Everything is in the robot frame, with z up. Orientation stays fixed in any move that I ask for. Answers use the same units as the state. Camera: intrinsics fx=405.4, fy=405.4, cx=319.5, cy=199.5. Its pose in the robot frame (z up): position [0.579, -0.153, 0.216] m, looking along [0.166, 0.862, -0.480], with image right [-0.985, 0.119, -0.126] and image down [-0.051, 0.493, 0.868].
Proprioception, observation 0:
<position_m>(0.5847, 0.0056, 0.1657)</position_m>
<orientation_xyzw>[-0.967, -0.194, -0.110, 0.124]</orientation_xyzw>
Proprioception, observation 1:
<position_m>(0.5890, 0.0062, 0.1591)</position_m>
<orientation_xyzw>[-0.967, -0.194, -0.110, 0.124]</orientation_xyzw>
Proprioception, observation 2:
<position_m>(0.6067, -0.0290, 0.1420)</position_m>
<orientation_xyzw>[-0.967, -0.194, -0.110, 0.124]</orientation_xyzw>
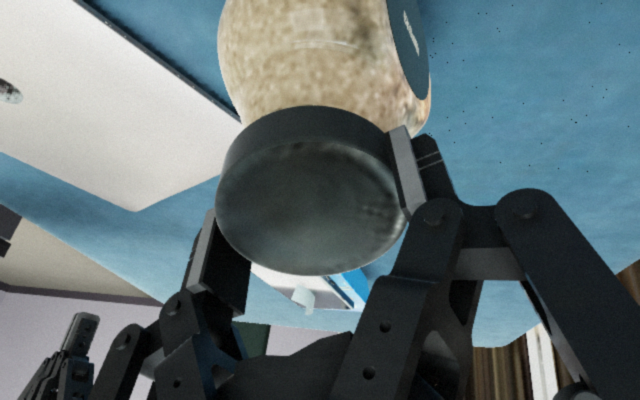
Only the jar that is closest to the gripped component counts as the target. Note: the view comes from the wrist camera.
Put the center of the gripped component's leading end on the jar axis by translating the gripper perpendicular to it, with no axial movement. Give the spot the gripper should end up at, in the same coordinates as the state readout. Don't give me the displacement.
(0.6065, -0.0293, 0.1420)
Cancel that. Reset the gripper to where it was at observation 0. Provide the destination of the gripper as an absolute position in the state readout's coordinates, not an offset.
(0.5847, 0.0056, 0.1657)
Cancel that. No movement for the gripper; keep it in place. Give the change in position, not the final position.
(0.0000, 0.0000, 0.0000)
